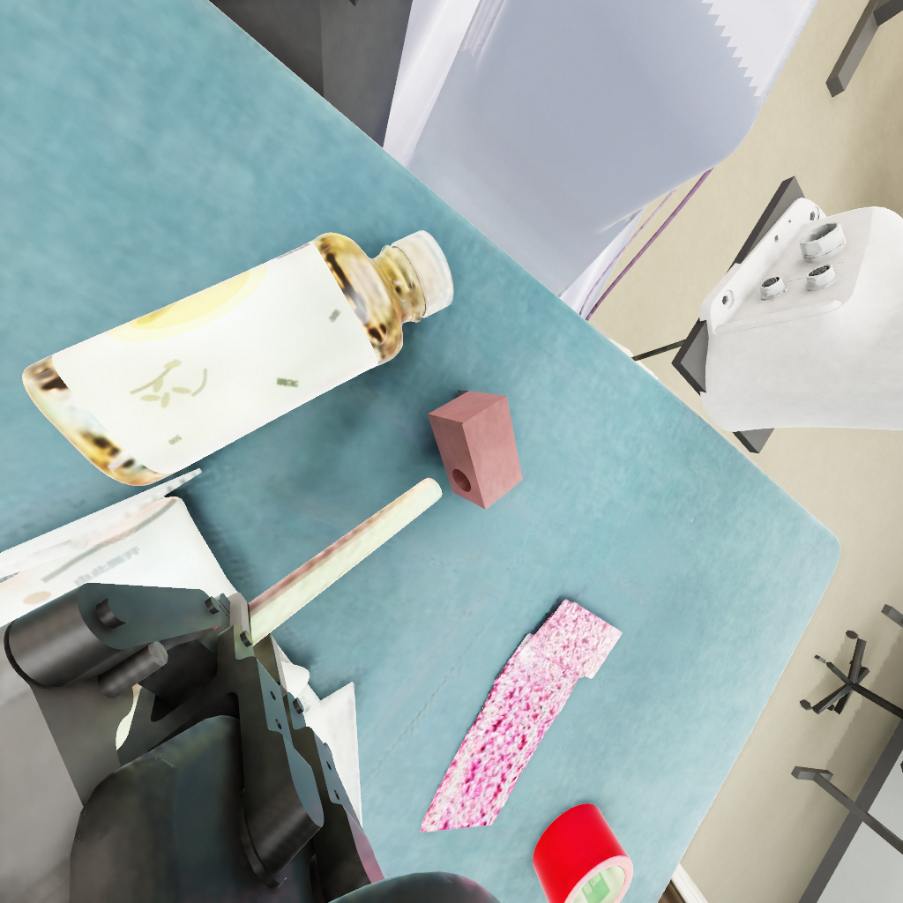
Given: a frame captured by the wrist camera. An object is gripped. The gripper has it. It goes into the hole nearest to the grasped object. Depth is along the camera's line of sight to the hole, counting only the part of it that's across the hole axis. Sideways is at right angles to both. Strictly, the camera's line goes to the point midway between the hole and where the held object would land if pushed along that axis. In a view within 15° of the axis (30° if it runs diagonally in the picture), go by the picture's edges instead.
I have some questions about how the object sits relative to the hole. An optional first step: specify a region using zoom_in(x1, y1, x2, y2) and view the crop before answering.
zoom_in(350, 420, 510, 580)
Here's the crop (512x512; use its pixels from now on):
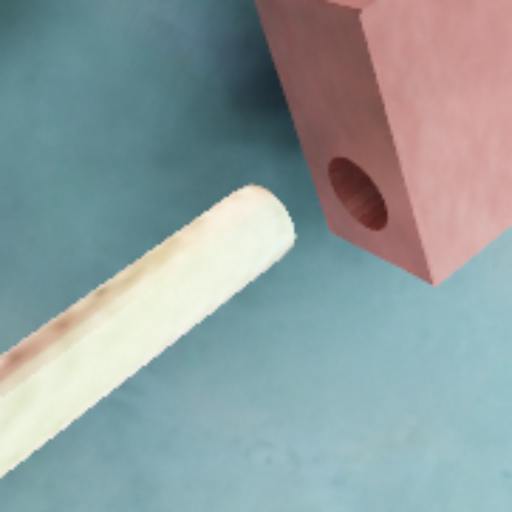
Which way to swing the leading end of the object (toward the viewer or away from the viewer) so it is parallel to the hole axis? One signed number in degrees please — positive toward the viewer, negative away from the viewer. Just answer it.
+6
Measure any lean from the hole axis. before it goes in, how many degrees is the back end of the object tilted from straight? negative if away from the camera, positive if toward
+6°
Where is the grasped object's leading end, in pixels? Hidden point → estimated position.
[272, 213]
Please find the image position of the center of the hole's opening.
[357, 193]
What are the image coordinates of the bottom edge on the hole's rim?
[382, 229]
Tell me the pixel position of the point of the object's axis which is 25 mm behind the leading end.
[173, 287]
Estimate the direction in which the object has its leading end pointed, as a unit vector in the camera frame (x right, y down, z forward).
[0.68, -0.47, 0.56]
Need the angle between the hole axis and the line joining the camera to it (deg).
64
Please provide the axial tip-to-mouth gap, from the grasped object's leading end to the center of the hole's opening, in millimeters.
17
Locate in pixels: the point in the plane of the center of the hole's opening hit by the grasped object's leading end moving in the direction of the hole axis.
[338, 167]
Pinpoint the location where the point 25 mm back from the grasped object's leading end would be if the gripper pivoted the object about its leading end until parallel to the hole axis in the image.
[167, 287]
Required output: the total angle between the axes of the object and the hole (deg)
7
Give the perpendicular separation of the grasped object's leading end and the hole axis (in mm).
7
